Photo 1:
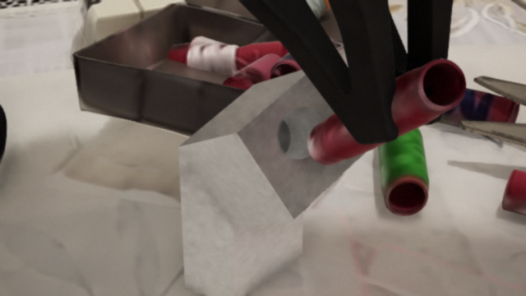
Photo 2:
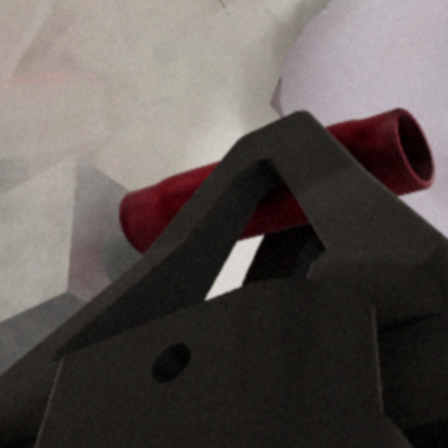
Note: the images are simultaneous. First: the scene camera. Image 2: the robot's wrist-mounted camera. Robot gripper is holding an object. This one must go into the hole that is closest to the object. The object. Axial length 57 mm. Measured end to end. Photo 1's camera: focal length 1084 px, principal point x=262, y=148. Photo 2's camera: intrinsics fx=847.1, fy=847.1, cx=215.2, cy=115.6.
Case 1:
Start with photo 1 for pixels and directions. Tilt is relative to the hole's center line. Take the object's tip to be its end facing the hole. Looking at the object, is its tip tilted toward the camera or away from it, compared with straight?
away
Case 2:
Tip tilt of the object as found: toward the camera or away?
As found, the tip is tilted 4.9° away from the camera.
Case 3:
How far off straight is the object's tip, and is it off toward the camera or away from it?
4.9°, away from the camera
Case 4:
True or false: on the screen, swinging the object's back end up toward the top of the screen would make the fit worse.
True
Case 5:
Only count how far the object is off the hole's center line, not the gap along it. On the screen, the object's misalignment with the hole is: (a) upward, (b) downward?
(b) downward
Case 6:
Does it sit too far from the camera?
Yes.
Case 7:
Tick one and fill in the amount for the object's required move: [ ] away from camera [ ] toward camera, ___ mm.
Toward camera, 5.0 mm
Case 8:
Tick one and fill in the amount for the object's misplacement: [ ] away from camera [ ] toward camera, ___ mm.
Away from camera, 5.0 mm
